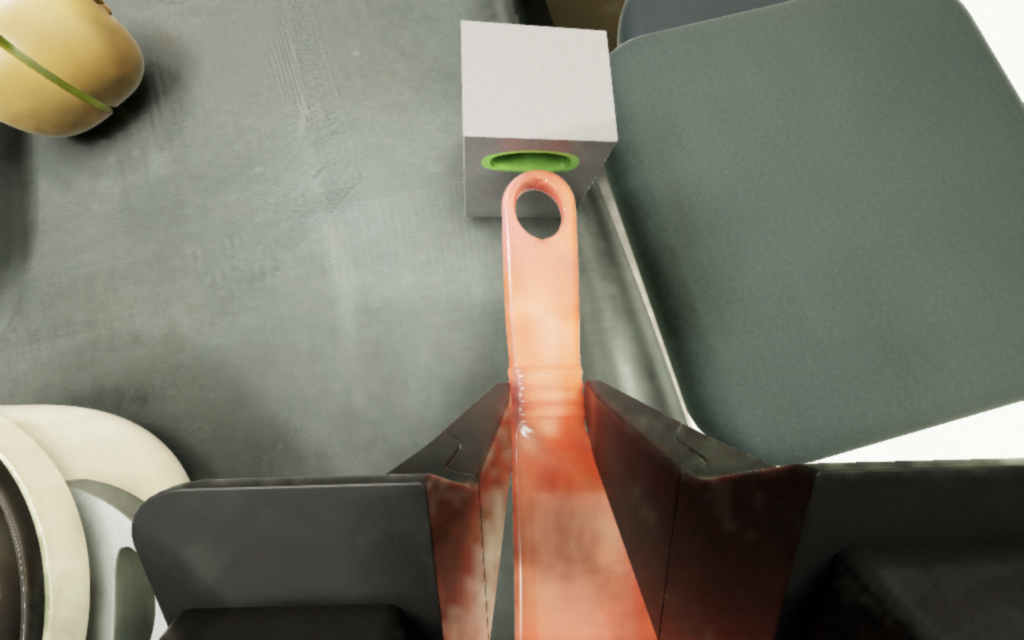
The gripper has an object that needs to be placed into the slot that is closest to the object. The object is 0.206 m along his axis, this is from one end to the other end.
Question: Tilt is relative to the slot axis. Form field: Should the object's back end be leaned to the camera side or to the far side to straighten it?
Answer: The back end should be leaned 2° to the far side.
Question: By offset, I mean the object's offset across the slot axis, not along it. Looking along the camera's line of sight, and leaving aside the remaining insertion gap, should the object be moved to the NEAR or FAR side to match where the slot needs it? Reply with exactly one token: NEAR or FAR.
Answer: NEAR
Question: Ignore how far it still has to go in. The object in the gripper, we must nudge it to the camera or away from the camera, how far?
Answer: To the camera, 3.8 mm.
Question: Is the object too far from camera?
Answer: Yes
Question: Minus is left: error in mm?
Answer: 1.8 mm
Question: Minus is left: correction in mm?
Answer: -1.8 mm
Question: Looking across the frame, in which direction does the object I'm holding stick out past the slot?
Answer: To the right.
